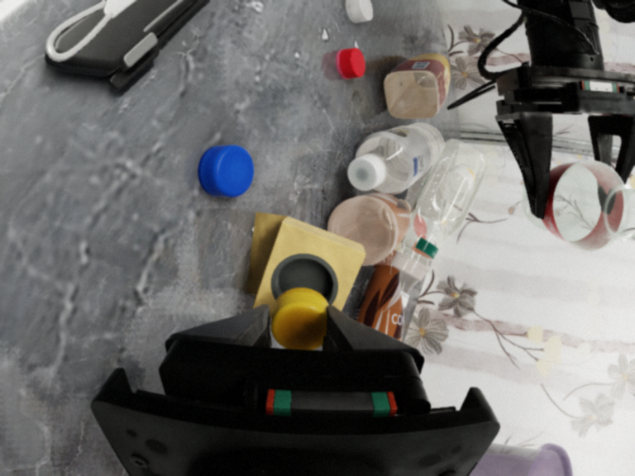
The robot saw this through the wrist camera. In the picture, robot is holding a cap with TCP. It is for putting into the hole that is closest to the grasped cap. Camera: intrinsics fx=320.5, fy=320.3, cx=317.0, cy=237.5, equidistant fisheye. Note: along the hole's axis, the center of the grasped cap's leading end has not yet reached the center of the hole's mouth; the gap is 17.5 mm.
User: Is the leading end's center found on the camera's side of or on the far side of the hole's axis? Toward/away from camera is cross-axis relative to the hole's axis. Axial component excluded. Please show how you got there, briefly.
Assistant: Leading end at [301, 312], hole at [304, 286]
Gap along the axis ≈ 17.5 mm
Pushed straight in, it lands at [304, 299]
Its miss has a component of 13.3 px away from the camera
Scale that way ≈ 1.6 px/mm
Offset = 13.3 / 1.6 = 8.3 mm
So: Far side

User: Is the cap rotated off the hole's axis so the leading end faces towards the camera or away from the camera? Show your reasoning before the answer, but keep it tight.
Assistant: Leading end at [301, 312]
10 mm back along its center line: [301, 322]
If it were straight, that would be at [299, 320]
The difference has a component of 1.8 px away from the camera
At about 1.75 px/mm, that's 1.8 / 1.75 = 1.0 mm
Its back end leans asin(1.0 / 10) = 6° that way, so its leading end points towards the camera
So: Towards

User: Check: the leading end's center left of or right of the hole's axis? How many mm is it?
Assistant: Right, 1.9 mm

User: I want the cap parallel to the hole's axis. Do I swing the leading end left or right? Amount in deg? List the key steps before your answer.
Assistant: Leading end at [301, 312]
10 mm back along its center line: [301, 322]
If it were straight, that would be at [299, 320]
The difference has a component of 2.0 px right
At about 1.99 px/mm, that's 2.0 / 1.99 = 1.0 mm
Its back end leans asin(1.0 / 10) = 6° that way, so its leading end points left
So: Right, 6°
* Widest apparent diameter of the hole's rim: 58 px
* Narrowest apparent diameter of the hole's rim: 54 px
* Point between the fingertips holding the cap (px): [300, 315]
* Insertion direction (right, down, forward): [0.05, -0.20, 0.98]
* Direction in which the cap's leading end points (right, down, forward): [-0.03, -0.32, 0.95]
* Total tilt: 8°
